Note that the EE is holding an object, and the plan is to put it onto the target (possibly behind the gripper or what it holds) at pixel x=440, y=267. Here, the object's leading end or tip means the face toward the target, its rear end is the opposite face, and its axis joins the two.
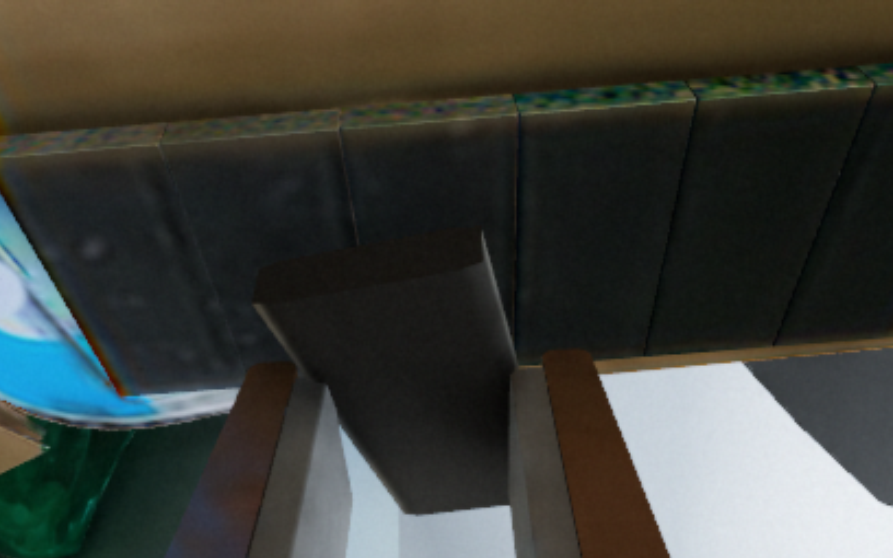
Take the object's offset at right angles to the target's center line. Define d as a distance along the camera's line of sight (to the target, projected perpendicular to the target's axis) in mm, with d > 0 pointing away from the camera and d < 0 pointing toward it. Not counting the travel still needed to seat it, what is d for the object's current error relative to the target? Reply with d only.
-3
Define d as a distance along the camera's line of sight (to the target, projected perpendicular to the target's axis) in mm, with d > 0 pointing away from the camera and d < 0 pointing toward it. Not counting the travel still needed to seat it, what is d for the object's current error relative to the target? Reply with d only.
-3
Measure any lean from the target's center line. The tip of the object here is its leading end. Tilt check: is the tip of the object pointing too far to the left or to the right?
right
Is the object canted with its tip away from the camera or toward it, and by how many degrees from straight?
Tip toward the camera, 8°
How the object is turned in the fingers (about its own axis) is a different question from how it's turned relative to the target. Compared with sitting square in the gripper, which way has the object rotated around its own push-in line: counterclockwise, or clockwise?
It has rotated counterclockwise, by 11 degrees.
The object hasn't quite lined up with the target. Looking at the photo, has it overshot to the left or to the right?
It has overshot to the left.
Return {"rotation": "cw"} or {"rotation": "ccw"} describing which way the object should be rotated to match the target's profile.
{"rotation": "cw"}
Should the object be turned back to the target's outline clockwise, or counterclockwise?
clockwise
